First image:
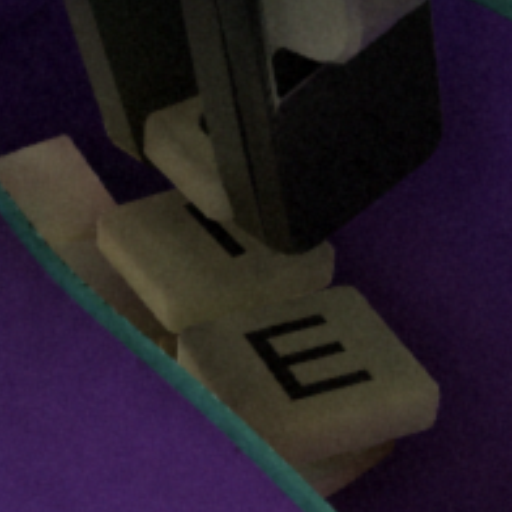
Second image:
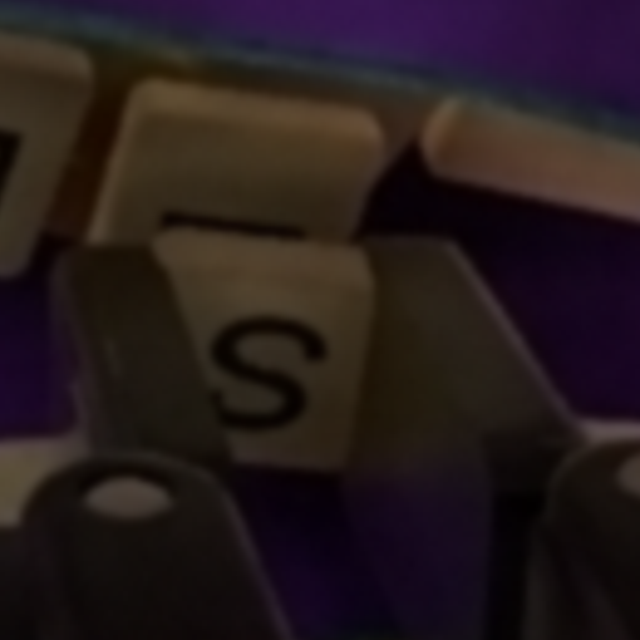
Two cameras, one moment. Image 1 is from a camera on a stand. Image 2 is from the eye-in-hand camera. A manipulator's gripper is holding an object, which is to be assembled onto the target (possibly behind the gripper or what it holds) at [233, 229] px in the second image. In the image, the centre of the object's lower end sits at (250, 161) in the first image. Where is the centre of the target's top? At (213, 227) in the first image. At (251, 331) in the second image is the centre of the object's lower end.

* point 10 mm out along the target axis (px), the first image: (215, 143)
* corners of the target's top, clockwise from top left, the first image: (91, 209), (250, 159), (342, 247), (172, 302)
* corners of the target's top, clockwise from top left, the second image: (140, 108), (393, 143), (319, 342), (80, 312)
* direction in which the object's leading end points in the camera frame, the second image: [-0.04, -0.63, 0.78]
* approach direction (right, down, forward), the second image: [-0.04, -0.58, 0.81]
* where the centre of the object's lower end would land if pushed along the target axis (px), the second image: (240, 286)
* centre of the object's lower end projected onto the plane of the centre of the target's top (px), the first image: (248, 204)
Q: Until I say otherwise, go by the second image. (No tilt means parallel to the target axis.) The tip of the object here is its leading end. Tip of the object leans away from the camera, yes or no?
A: No
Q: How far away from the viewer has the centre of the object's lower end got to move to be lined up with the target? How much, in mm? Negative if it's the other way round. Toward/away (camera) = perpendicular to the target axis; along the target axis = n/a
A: -5.5
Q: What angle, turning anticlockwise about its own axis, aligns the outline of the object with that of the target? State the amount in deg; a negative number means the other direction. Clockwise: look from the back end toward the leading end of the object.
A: 0
